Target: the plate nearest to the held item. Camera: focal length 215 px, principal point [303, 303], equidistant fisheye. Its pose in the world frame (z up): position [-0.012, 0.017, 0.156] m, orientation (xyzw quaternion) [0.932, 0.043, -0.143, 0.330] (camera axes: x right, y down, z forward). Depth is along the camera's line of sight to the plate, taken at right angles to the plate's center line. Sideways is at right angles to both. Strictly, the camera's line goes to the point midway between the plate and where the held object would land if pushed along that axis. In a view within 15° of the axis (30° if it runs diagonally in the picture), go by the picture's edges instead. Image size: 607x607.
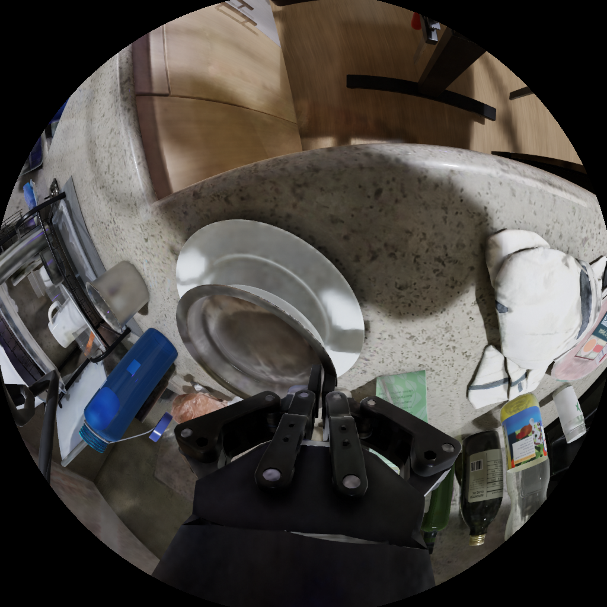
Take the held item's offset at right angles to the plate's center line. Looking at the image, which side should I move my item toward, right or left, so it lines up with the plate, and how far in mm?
Left, 16.1 mm

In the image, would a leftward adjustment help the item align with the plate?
Yes

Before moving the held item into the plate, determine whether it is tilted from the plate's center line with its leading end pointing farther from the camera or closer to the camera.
farther

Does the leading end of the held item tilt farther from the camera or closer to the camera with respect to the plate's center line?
farther

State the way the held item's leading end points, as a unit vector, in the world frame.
[-0.01, -0.07, -1.00]

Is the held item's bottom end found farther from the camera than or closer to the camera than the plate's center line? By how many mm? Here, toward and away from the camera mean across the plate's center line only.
28.8 mm closer

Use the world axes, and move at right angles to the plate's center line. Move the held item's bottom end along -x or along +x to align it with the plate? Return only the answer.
-x

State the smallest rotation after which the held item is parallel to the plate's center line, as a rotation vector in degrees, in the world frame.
[4, -1, 0]

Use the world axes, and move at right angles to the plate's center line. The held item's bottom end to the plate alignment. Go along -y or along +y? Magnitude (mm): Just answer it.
16.6 mm -y
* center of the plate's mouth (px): [252, 322]
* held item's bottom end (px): [259, 343]
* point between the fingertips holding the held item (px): [322, 376]
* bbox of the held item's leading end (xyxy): [203, 284, 325, 385]
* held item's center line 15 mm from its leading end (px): [251, 356]
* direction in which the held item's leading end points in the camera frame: [0.28, -0.55, 0.78]
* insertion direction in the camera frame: [0.29, -0.60, 0.74]
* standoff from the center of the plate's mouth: 37.0 mm
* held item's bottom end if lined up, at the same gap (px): [235, 347]
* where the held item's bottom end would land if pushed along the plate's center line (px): [276, 315]
